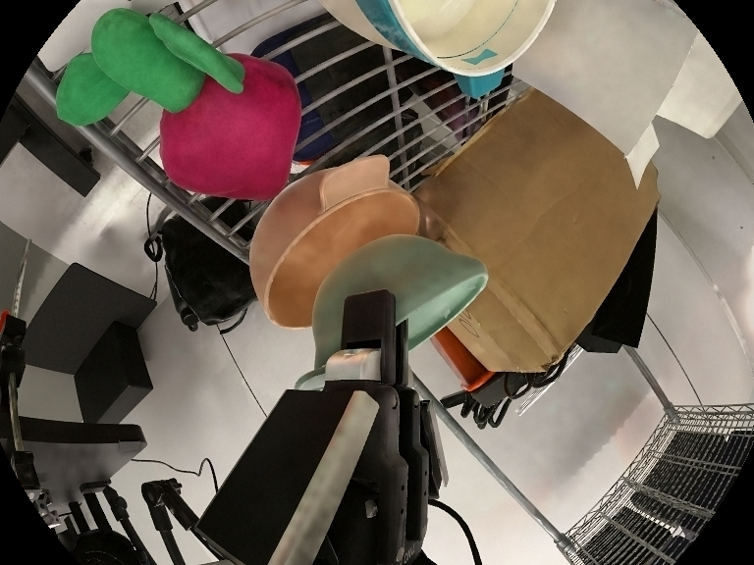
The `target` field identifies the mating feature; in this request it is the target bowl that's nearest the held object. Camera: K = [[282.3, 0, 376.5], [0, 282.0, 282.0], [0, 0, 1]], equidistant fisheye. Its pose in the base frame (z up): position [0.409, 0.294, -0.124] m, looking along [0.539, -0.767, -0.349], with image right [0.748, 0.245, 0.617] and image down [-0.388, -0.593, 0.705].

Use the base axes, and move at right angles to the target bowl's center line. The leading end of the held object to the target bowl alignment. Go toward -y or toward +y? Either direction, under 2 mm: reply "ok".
+y
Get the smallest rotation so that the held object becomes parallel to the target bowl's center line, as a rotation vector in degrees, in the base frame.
[-2, 5, 0]
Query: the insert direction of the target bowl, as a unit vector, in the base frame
[0.00, 0.00, -1.00]
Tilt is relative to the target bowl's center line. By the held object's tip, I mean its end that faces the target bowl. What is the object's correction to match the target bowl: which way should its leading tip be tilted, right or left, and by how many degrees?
Left, 6 degrees
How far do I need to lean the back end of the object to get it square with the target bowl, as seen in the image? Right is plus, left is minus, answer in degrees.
6°
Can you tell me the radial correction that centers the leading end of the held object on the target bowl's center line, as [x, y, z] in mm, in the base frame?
[-10.8, 6.5, 0.0]
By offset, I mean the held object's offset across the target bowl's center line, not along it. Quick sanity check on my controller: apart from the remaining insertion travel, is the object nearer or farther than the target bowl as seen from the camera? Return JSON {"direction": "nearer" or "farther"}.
{"direction": "farther"}
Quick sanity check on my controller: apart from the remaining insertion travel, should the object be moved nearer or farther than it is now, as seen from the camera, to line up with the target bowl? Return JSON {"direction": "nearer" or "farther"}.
{"direction": "nearer"}
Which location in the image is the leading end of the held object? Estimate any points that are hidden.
[367, 275]
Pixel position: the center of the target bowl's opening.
[350, 268]
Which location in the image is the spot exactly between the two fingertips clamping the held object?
[377, 301]
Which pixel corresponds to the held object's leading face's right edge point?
[415, 241]
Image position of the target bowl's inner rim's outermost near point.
[313, 227]
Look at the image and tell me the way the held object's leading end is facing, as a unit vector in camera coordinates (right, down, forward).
[-0.54, -0.76, 0.36]
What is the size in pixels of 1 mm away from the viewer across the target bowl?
0.7
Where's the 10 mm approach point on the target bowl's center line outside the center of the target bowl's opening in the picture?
[359, 279]
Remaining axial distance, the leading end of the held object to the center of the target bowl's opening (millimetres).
7 mm
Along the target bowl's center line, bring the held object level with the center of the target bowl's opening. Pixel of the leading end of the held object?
[361, 268]
